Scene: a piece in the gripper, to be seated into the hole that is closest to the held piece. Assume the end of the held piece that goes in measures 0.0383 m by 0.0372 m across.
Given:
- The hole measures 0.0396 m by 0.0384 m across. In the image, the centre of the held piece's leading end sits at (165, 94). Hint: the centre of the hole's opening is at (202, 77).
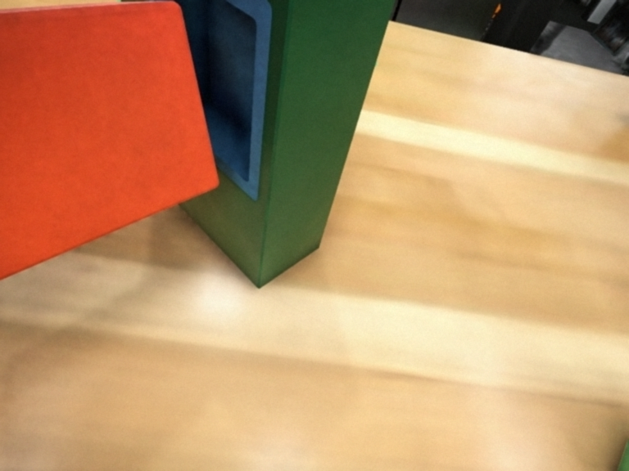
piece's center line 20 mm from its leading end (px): (77, 114)
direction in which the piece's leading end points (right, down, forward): [0.69, -0.44, 0.57]
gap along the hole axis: 7.7 mm
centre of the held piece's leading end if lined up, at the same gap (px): (173, 84)
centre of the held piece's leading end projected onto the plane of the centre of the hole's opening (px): (192, 87)

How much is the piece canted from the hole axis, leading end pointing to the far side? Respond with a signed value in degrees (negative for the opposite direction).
0

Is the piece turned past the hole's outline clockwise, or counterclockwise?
counterclockwise

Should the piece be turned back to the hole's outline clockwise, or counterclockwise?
clockwise

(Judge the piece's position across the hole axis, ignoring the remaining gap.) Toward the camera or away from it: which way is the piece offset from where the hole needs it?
Away

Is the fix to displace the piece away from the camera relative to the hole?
No
